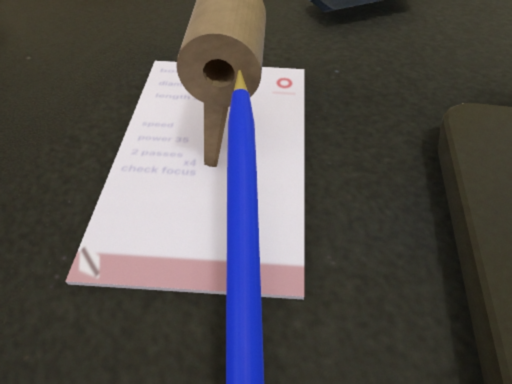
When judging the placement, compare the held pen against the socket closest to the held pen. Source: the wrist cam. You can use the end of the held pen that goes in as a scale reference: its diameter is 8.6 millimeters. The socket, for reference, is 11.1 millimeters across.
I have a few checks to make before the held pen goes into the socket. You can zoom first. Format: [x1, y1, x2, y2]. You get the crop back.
[170, 10, 310, 150]
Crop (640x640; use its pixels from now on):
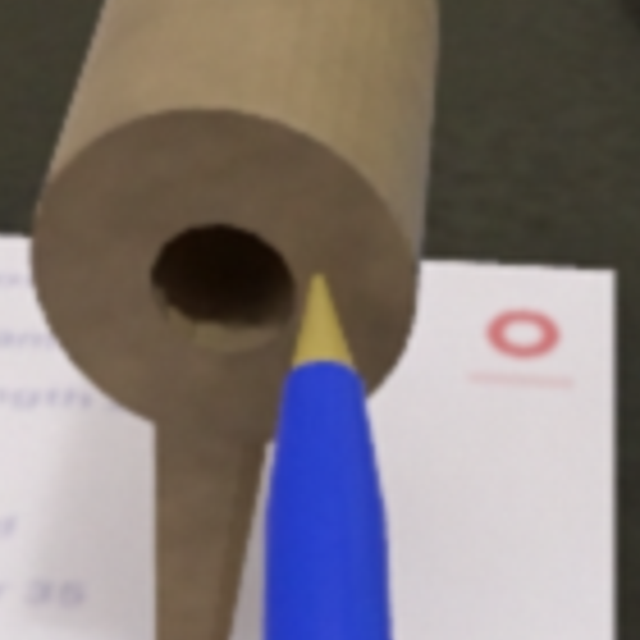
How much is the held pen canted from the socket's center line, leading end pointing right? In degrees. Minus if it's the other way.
-7
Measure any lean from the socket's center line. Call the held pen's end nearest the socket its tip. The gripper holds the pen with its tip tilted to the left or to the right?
The tip is tilted to the left.
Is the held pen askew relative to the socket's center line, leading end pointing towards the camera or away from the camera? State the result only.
Towards
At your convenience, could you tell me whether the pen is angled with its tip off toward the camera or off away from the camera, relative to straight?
Toward
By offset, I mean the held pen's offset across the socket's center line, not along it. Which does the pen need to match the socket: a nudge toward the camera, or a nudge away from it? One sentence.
It needs a nudge away from the camera.
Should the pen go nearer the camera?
No
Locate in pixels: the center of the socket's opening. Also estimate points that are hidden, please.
[223, 289]
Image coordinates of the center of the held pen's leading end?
[318, 279]
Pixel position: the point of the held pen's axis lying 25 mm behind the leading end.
[322, 556]
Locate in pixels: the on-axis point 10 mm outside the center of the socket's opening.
[207, 370]
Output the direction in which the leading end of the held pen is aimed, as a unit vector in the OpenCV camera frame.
[-0.03, -0.90, 0.44]
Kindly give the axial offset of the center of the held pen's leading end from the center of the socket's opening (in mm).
0.5 mm
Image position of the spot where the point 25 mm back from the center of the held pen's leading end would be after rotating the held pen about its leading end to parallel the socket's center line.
[286, 498]
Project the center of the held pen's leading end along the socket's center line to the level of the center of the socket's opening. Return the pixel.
[318, 276]
